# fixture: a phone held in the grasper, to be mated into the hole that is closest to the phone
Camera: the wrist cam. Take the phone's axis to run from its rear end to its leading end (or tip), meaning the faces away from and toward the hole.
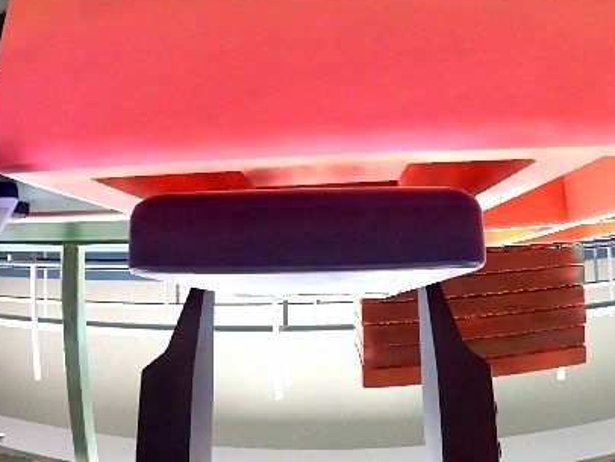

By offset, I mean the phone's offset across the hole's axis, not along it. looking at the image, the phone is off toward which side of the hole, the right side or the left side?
the left side
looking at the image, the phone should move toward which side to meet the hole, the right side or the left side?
the right side
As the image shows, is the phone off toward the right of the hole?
No
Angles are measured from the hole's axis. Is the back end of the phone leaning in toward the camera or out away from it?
toward
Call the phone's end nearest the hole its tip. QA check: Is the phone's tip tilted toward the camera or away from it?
The tip is tilted 4° away from the camera.
